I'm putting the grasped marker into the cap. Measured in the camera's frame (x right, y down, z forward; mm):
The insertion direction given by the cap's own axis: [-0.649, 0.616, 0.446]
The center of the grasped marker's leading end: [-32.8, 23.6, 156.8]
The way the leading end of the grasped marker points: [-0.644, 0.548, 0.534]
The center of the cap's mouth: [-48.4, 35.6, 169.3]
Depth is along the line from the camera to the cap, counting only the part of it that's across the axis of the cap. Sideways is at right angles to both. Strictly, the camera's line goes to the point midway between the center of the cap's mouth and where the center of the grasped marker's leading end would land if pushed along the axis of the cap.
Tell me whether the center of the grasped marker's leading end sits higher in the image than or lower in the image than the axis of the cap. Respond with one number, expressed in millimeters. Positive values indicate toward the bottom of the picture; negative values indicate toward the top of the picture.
+1.8
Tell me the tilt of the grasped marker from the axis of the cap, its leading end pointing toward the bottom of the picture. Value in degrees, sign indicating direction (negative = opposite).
-2.3
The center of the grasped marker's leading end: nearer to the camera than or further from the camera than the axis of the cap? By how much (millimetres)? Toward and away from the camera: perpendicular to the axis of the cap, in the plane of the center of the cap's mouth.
nearer, 2.5 mm
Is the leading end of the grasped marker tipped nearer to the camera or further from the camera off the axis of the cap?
further
